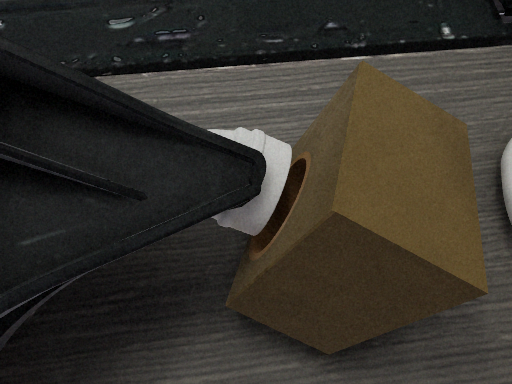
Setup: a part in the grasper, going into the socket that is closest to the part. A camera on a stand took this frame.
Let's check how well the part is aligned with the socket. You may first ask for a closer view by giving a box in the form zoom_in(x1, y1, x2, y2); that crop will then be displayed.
zoom_in(180, 100, 400, 320)
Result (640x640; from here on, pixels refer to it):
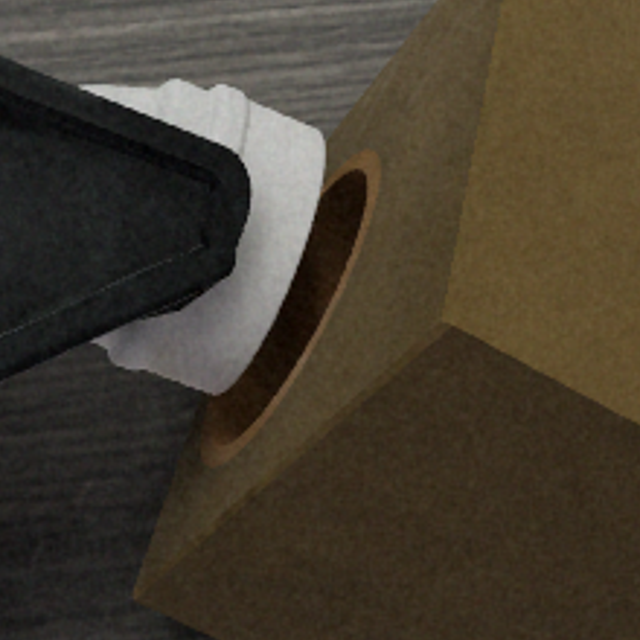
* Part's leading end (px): (263, 261)
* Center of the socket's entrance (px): (285, 305)
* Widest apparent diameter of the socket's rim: 312 px
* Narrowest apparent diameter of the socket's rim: 68 px
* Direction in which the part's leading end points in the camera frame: [0.92, 0.36, 0.18]
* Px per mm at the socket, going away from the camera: 1.8
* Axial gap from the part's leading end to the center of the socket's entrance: 4.6 mm
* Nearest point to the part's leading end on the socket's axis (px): (251, 287)
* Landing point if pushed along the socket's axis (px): (297, 279)
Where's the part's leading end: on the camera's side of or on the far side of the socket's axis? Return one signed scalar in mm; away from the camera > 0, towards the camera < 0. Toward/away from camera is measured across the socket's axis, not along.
0.7
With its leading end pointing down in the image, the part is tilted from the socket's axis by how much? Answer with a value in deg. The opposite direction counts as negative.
-6
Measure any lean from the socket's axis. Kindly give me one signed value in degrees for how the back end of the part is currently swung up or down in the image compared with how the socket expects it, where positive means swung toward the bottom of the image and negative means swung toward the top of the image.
+6°
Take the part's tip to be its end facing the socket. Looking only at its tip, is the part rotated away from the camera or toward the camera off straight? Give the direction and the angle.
Away from the camera, 2°
